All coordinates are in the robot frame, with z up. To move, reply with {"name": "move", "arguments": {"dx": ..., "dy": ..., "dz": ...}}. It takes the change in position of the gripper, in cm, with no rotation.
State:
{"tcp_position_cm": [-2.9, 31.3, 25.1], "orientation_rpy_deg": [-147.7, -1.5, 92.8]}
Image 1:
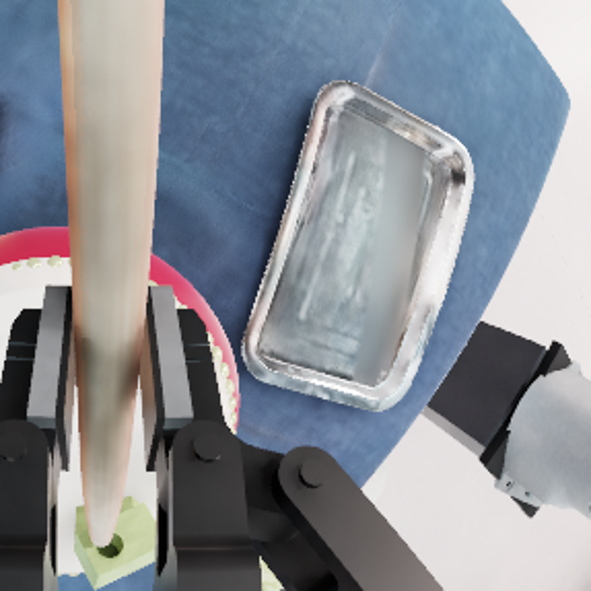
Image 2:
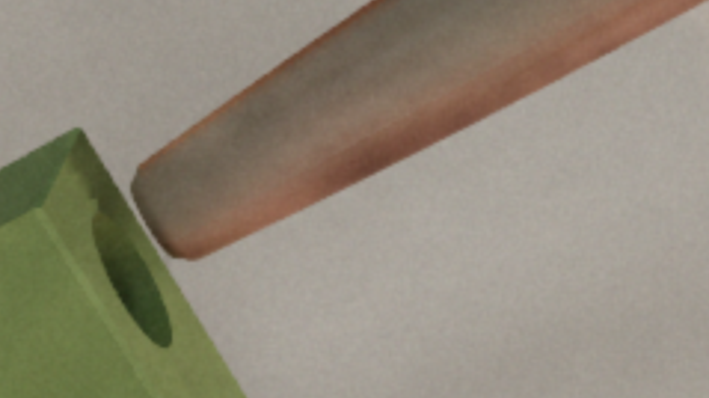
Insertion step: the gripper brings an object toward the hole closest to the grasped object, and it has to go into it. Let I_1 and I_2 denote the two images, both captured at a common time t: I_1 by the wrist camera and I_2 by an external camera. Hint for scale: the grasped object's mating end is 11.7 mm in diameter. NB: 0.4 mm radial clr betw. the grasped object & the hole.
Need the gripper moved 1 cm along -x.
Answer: {"name": "move", "arguments": {"dx": -1.0, "dy": 0.0, "dz": 0.0}}
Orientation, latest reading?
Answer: [-147.7, -1.5, 92.8]
